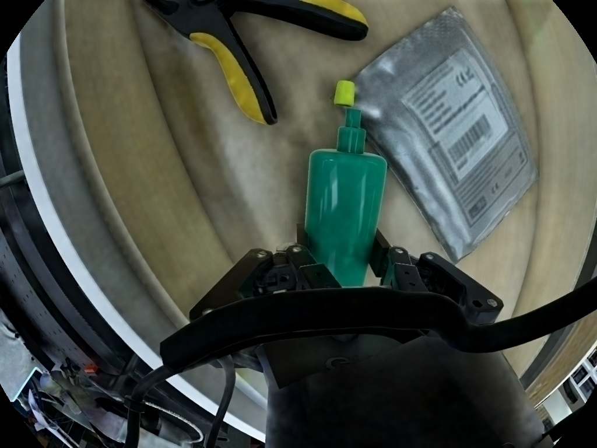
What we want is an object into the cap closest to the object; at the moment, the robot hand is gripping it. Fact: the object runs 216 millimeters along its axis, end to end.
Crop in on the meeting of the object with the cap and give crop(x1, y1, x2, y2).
crop(300, 80, 400, 180)
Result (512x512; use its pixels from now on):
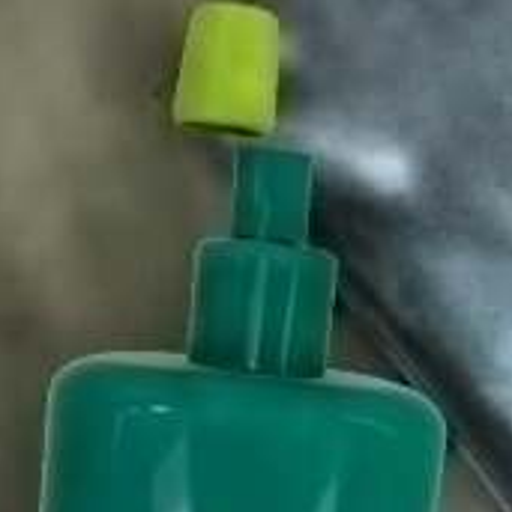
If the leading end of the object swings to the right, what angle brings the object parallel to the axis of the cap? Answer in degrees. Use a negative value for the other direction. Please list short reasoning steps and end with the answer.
Leading end at (274, 152)
30 mm back along its center line: (252, 408)
If it were straight, that would be at (236, 405)
The difference has a component of 16.1 px to the right
At about 8.64 px/mm, that's 16.1 / 8.64 = 1.9 mm
Its back end leans asin(1.9 / 30) = 4° that way, so its leading end points to the left
So: 4
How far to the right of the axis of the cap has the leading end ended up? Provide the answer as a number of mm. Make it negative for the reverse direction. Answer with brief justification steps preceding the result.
Leading end at (274, 152), cap at (222, 128)
Gap along the axis ≈ 2.3 mm
Pushed straight in, it lands at (276, 133)
Its miss has a component of 54.9 px to the right
Scale that way ≈ 8.81 px/mm
Offset = 54.9 / 8.81 = 6.2 mm
So: 6.2
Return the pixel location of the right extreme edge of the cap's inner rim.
(263, 135)
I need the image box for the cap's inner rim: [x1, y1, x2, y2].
[180, 121, 263, 136]
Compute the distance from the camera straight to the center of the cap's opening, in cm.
14.5 cm
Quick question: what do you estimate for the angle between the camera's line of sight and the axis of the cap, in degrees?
84°
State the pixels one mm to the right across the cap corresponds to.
8.7
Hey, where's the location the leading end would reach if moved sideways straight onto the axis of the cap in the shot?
(219, 147)
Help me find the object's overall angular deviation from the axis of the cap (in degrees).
4°
